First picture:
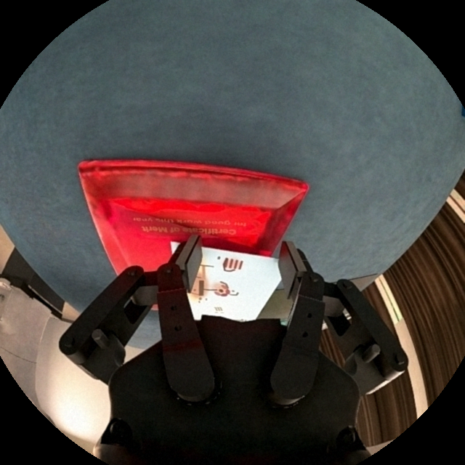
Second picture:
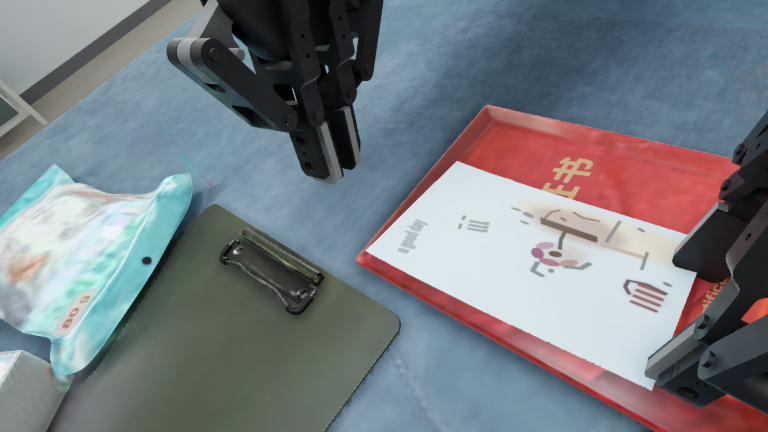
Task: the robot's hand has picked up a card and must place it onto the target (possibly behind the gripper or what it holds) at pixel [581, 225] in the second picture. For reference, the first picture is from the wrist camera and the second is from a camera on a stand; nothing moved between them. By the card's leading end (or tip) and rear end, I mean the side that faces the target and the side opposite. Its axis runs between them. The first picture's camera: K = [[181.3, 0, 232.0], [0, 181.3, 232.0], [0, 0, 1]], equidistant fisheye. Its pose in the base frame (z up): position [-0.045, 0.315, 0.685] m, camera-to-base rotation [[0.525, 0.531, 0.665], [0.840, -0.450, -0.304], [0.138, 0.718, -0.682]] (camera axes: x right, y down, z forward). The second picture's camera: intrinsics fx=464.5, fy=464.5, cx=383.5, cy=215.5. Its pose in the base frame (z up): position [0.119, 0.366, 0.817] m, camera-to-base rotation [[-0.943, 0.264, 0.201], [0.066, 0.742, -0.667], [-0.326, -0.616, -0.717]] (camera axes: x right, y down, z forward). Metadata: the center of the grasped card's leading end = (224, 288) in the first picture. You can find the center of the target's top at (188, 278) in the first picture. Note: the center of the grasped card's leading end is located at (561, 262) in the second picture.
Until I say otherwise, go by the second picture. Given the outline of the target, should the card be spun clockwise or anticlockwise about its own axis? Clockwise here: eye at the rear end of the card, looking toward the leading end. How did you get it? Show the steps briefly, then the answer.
Across its leading end, its midline runs from (467, 226) to (683, 308)
Matched to the target, that would run from (471, 222) to (680, 314)
So it's rolled about 4° anticlockwise
Answer: Clockwise

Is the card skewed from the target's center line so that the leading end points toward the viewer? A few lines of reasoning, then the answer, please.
If it were straight, the card would be seen about 33° from end-on
It's seen about 43° from end-on
Its rear end leans 43 - 33 = 10° away from the viewer, so its leading end points toward the viewer
Answer: Yes

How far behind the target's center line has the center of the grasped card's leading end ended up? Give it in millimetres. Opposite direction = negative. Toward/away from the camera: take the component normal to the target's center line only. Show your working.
The second picture: leading end at (561, 262), target at (581, 225)
The first picture: leading end at (224, 288), target at (188, 278)
Let g be the gap along the axis, d the offset away from the second picture's camera, and s the offset to the right in the second picture
s ≈ -10.4 mm
In the second picture it looks -17.8 mm out along the axis: 0.6 g + 0.8 d + 0.02 s = -17.8
In the first picture it looks 9.6 mm out along the axis: 0.87 g + 0.23 d - 0.44 s = 9.6
Solving: g = 14.5 mm, d = -32.8 mm
Answer: -32.8
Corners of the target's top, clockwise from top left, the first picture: (98, 192), (286, 206), (230, 309), (144, 308)
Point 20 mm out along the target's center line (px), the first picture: (188, 296)
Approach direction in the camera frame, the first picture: [-0.14, -0.72, 0.68]
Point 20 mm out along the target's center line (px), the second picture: (580, 202)
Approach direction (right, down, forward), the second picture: [0.33, 0.62, 0.72]
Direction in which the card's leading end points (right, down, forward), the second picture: [0.16, 0.74, 0.65]
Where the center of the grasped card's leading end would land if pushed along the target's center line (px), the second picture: (563, 277)
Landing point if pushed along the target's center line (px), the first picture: (223, 275)
